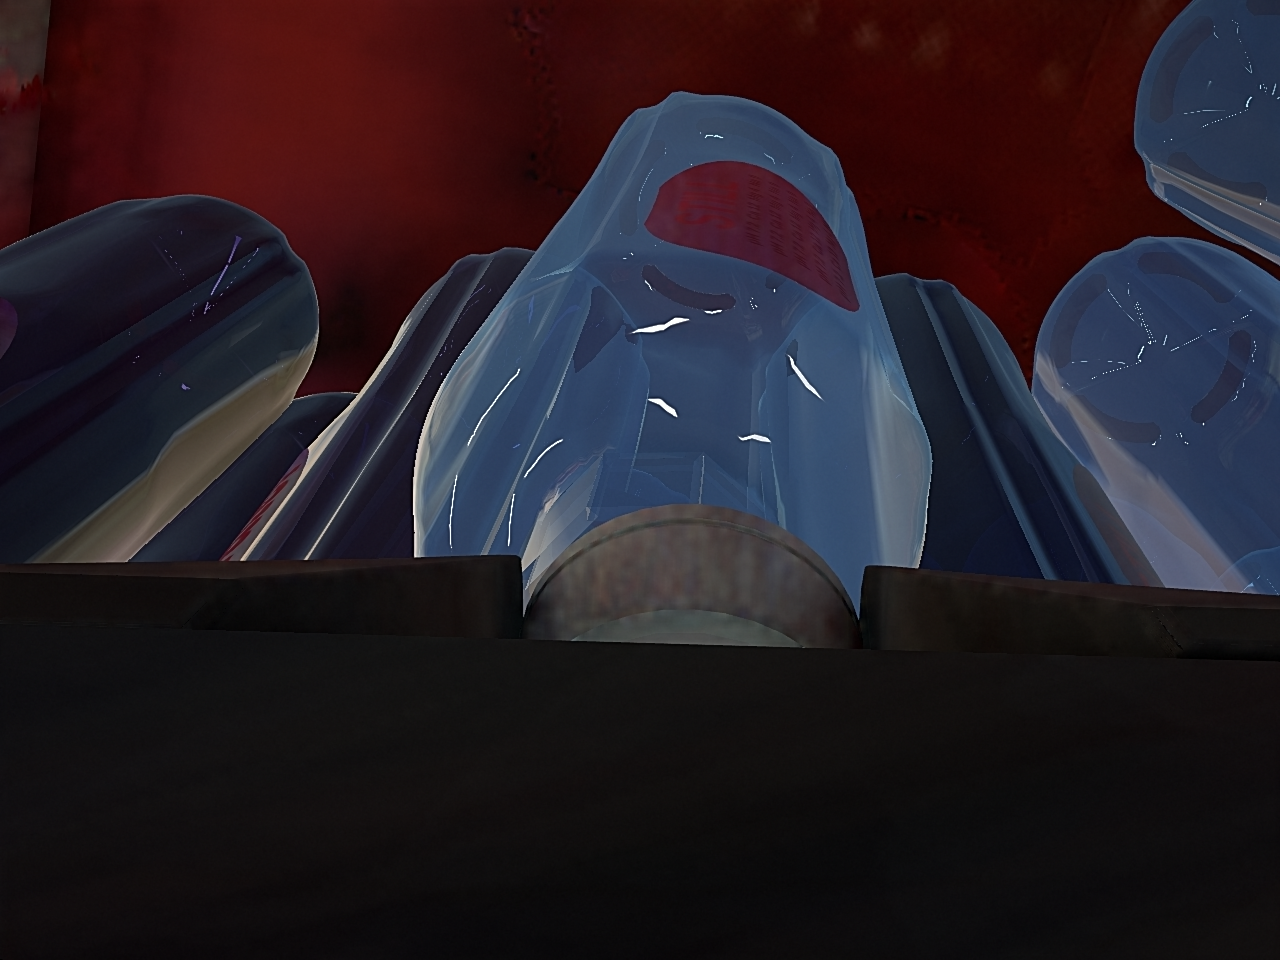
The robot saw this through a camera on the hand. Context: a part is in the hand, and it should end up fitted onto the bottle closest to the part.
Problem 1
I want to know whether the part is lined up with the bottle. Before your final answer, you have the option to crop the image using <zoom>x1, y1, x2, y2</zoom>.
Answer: <zoom>340, 320, 980, 960</zoom>
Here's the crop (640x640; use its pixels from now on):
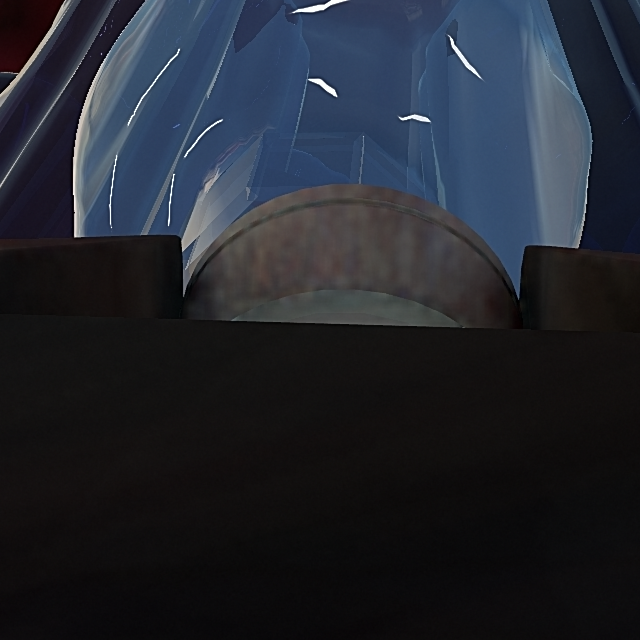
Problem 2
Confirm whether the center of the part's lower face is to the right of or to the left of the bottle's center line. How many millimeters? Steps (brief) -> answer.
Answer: Leading end at (350, 338), bottle at (307, 310)
Gap along the axis ≈ 2.4 mm
Pushed straight on, it lands at (351, 327)
Its miss has a component of 45.5 px to the right
Scale that way ≈ 10.54 px/mm
Offset = 45.5 / 10.54 = 4.3 mm
=> Right, 4.3 mm
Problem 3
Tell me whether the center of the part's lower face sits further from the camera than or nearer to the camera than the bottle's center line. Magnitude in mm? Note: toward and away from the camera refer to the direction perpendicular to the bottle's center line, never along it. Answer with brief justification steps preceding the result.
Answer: Leading end at (350, 338), bottle at (307, 310)
Gap along the axis ≈ 2.4 mm
Pushed straight on, it lands at (351, 327)
Its miss has a component of 11.7 px further from the camera
Scale that way ≈ 9.52 px/mm
Offset = 11.7 / 9.52 = 1.2 mm
=> Further, 1.2 mm
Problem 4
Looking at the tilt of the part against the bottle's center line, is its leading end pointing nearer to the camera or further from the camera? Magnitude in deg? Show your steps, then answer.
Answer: If it were straight, the part would be seen about 27° from end-on
It's seen about 30° from end-on
Its rear end leans 30 - 27 = 3° further from the camera, so its leading end points nearer to the camera
=> Nearer, 3°
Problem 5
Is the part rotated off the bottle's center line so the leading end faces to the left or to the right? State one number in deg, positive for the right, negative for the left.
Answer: -1
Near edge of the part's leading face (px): (371, 182)
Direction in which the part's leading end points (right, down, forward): [0.05, -0.39, 0.92]
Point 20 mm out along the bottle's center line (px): (290, 415)
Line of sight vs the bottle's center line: 26°
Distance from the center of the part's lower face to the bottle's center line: 4.5 mm
